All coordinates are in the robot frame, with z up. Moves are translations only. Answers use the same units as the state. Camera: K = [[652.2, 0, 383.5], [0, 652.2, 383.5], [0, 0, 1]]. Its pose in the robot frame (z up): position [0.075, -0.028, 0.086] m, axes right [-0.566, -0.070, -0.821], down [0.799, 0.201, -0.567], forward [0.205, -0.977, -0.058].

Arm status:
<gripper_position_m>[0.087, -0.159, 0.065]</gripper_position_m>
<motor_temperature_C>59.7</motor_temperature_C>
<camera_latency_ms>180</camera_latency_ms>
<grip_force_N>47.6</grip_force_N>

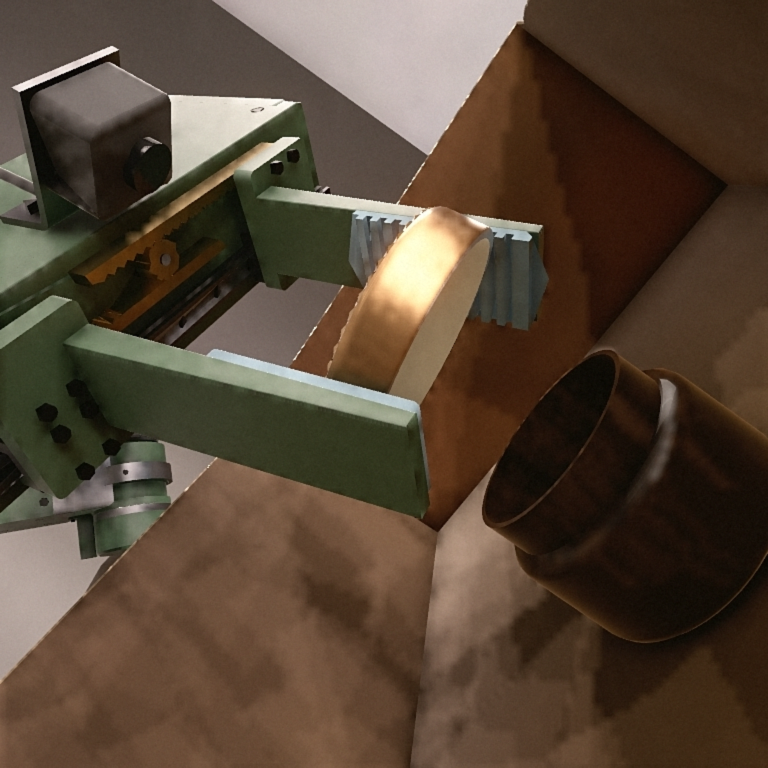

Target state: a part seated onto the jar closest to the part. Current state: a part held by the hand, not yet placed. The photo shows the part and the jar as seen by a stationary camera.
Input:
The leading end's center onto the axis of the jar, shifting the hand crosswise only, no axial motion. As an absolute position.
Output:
[0.089, -0.162, 0.065]
